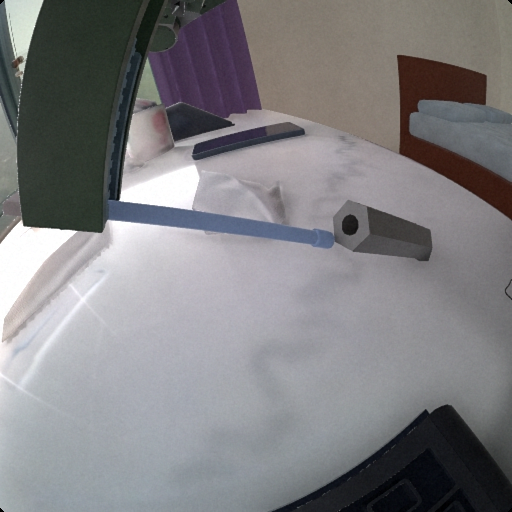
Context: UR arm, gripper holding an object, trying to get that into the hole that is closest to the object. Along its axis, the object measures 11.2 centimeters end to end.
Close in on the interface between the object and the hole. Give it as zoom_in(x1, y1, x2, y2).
zoom_in(260, 180, 390, 310)
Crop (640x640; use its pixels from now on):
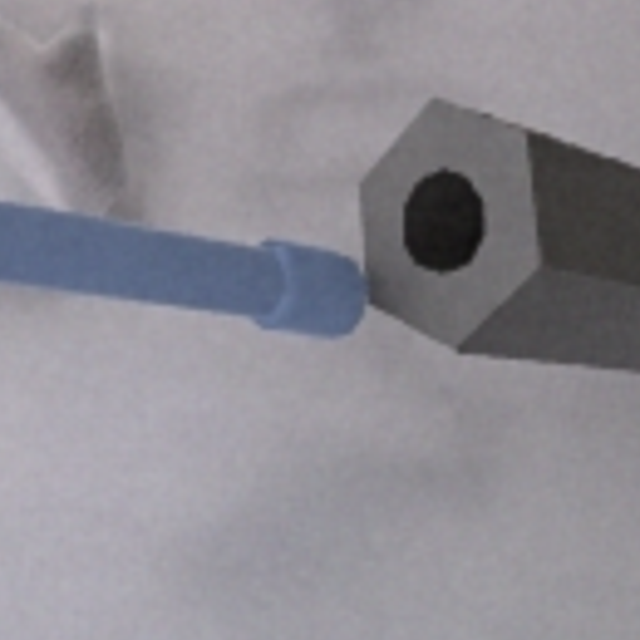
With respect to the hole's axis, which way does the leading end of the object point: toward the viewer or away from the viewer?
toward
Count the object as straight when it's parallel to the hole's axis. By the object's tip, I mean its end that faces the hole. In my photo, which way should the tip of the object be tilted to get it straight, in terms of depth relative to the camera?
Away from the camera
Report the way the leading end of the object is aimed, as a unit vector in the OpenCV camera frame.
[0.90, 0.11, 0.41]
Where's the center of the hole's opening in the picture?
(443, 221)
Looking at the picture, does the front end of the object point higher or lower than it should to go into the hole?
lower
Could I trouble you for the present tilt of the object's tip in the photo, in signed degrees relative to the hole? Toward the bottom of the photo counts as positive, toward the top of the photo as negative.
+2.5°
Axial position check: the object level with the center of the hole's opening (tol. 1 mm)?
yes
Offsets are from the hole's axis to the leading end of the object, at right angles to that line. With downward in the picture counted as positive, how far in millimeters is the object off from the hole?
+6.9 mm
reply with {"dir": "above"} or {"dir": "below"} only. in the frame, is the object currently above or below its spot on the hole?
{"dir": "below"}
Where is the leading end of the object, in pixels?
(341, 297)
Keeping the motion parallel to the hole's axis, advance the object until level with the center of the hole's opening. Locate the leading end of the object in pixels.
(349, 298)
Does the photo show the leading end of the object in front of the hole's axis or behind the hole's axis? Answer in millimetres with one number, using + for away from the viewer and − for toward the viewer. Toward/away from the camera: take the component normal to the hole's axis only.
8.4
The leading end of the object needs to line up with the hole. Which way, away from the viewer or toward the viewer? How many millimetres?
8.4 mm toward
